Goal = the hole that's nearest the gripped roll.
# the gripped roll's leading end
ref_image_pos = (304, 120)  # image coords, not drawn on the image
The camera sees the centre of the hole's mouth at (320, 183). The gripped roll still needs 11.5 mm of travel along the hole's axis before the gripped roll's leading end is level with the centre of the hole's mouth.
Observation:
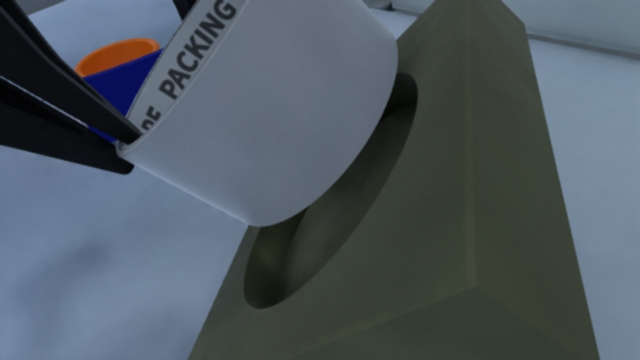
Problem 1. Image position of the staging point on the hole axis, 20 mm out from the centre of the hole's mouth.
(267, 147)
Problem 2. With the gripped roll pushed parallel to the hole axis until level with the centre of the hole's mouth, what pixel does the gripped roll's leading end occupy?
(329, 138)
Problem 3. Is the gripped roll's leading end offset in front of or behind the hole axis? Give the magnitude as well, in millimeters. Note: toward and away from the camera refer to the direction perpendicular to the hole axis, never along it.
22.9 mm behind
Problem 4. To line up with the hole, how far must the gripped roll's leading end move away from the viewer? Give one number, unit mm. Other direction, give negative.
-22.9
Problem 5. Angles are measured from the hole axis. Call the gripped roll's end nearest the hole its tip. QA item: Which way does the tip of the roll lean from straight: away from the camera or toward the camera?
The tip leans 15° away from the camera.
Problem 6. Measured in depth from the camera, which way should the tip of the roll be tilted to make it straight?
Toward the camera
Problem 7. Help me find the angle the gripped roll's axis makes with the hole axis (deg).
15
